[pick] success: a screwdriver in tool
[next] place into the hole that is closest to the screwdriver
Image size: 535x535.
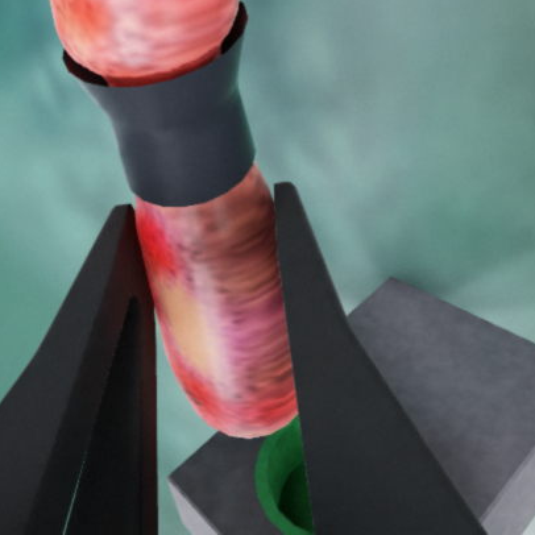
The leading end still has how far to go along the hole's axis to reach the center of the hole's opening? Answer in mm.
33 mm
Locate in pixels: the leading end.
(251,380)
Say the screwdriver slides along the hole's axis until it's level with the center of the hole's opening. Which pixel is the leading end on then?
(285,494)
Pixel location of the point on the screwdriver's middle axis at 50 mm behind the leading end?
(203,210)
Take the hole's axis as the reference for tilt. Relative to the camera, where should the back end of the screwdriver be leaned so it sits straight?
Away from the camera
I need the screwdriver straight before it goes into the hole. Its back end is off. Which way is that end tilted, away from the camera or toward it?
Toward the camera.
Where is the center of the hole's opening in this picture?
(333,467)
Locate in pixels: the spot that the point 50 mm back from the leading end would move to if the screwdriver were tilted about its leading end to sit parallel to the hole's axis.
(189,177)
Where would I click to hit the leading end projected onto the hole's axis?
(303,354)
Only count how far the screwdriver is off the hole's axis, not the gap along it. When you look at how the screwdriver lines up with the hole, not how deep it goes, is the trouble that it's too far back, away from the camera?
No
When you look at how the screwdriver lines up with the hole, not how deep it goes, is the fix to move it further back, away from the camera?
Yes
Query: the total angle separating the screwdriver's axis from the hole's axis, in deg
12 deg
